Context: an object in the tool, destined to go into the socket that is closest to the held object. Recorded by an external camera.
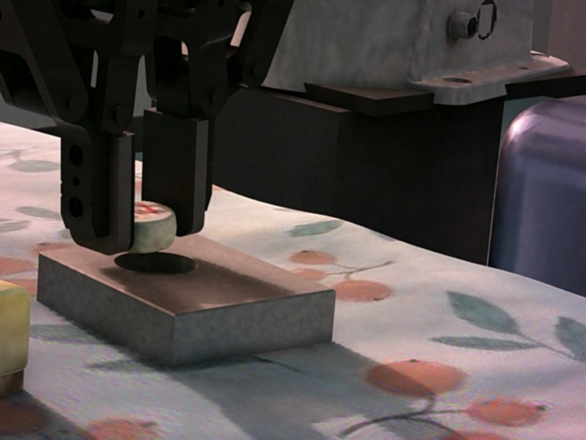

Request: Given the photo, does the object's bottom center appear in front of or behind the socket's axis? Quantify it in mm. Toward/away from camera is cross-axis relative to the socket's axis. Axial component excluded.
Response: Behind, 8.3 mm
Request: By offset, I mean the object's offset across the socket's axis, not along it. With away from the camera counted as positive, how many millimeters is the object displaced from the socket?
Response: 8.3 mm
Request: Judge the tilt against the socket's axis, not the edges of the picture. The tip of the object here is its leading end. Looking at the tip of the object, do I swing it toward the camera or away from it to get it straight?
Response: Toward
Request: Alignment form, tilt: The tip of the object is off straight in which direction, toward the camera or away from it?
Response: The tip is off straight by 3° away from the camera.
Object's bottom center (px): [135, 242]
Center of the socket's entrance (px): [156, 262]
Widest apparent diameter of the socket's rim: 84 px
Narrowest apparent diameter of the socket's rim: 23 px
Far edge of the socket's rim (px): [156, 251]
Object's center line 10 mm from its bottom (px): [136, 211]
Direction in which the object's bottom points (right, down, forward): [-0.06, 0.95, 0.30]
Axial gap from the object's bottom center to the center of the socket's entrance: 3.9 mm
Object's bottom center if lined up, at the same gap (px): [157, 250]
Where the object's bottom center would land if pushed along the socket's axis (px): [134, 254]
